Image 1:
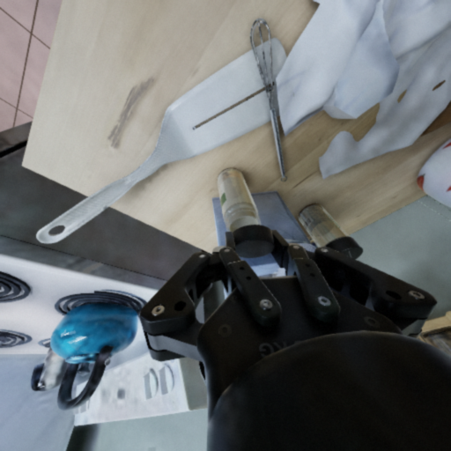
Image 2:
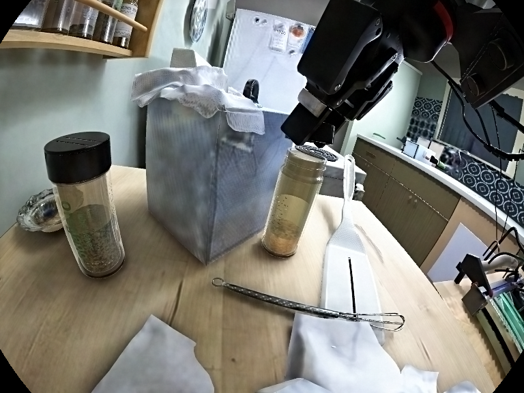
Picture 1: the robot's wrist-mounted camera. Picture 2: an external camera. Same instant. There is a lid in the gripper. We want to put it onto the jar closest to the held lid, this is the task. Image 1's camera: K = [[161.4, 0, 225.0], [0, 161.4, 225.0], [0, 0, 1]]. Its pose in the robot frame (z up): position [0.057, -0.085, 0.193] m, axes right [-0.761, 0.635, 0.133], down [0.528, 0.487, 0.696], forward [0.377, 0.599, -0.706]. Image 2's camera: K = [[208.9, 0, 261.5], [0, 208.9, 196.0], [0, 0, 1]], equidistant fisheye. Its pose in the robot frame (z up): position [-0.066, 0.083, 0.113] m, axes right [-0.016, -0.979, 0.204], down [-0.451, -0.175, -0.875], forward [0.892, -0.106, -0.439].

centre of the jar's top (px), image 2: (307, 153)
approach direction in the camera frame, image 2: [-0.20, 0.88, 0.44]

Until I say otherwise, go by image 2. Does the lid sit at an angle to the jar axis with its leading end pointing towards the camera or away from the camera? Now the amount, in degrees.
10 degrees towards

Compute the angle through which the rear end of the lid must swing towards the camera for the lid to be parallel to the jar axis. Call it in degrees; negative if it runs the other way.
+10
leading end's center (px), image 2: (309, 141)

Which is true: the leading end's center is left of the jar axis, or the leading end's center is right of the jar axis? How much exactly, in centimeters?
0.2 cm left

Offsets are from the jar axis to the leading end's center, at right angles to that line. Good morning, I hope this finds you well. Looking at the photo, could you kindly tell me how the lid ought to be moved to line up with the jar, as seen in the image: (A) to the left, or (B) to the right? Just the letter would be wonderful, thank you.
B
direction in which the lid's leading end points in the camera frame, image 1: [-0.02, -0.83, 0.56]
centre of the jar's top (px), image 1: (244, 228)
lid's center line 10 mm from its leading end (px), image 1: (252, 244)
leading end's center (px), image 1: (251, 235)
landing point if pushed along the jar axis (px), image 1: (248, 227)
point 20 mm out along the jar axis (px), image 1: (248, 242)
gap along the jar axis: 1.2 cm

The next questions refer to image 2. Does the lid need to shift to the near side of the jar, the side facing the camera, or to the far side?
far

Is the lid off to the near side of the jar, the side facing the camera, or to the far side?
near
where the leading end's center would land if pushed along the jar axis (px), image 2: (305, 154)

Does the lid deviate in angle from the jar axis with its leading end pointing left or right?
right
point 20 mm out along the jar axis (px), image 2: (313, 132)

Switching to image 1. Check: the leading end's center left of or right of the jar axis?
right
